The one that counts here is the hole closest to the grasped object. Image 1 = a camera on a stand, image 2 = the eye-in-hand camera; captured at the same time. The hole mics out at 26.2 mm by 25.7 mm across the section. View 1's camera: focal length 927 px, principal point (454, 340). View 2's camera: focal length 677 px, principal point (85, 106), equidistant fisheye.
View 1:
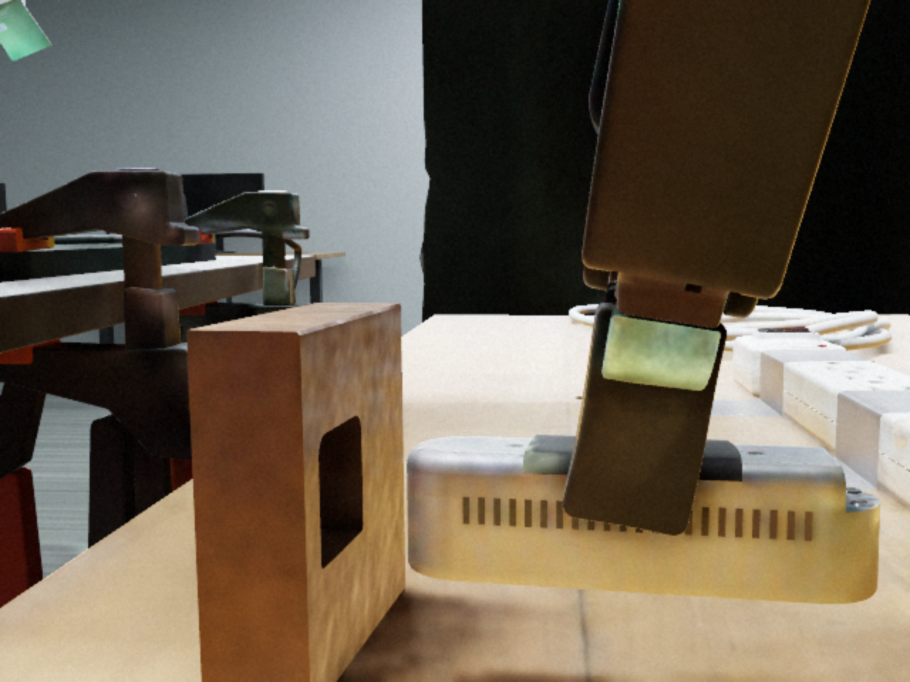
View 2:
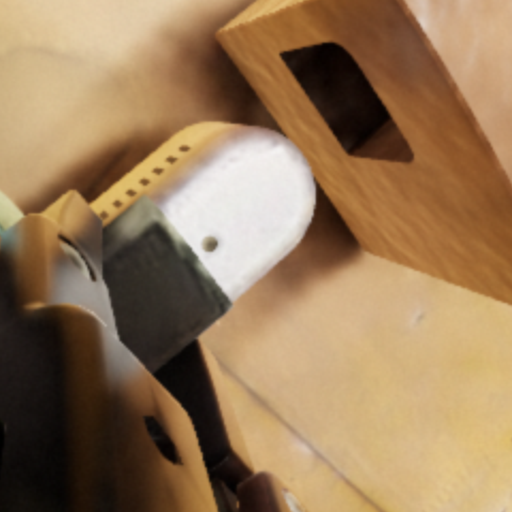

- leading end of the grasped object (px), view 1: (409, 503)
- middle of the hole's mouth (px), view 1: (342, 487)
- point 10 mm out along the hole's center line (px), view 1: (389, 489)
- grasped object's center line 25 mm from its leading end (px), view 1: (534, 509)
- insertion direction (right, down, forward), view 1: [-0.98, -0.02, 0.22]
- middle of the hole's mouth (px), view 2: (345, 104)
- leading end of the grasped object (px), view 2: (278, 148)
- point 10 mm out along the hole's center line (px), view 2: (306, 139)
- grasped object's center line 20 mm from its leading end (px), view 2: (193, 223)
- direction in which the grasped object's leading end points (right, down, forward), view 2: [0.77, -0.63, 0.10]
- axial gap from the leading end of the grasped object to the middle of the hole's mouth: 14.4 mm
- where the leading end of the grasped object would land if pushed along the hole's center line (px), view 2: (335, 98)
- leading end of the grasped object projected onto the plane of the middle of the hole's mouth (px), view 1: (340, 499)

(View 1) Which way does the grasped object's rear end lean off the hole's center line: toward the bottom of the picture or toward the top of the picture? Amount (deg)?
1° up

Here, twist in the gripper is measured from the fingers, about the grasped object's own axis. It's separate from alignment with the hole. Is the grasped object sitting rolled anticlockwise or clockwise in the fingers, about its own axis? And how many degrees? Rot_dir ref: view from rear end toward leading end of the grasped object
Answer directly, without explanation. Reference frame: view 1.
3° clockwise

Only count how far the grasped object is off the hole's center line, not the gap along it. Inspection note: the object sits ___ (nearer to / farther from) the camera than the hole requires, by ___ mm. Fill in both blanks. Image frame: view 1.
Nearer to, 0.8 mm

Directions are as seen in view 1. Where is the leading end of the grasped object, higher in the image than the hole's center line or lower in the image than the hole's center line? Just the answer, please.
lower

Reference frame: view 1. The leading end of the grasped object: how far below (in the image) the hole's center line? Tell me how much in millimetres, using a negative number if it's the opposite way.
2.5

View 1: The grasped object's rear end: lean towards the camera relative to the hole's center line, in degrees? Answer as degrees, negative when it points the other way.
-1

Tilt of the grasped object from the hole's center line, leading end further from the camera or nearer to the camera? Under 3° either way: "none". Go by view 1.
none
